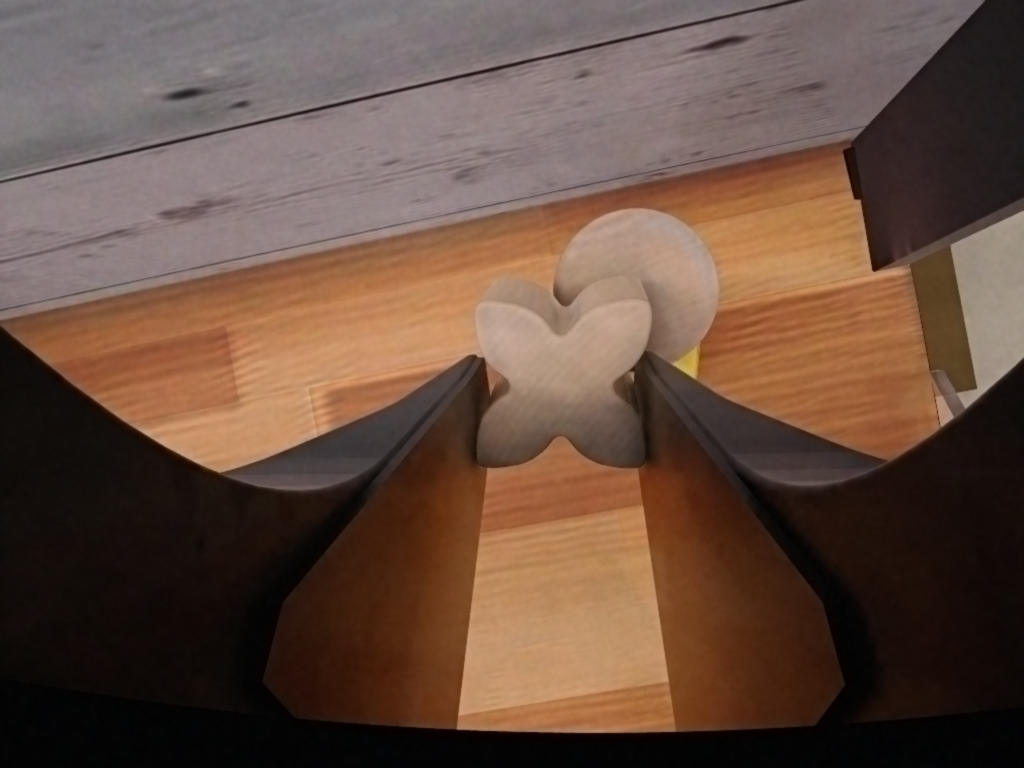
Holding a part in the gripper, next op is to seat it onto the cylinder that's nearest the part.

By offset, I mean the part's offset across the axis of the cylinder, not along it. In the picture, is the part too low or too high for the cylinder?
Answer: It's too low in the picture.
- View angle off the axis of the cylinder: 8 deg
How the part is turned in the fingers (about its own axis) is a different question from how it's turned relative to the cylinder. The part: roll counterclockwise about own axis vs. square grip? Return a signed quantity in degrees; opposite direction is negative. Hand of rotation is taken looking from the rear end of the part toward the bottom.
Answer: -1
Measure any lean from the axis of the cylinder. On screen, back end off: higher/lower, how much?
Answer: Lower, 16°
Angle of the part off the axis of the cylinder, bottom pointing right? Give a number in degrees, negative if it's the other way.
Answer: -1
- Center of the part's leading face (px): (565, 349)
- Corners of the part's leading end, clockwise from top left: (488, 277), (641, 275), (639, 419), (493, 418)
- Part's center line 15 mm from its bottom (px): (562, 370)
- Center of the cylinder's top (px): (635, 289)
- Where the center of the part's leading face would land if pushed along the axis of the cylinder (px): (566, 351)
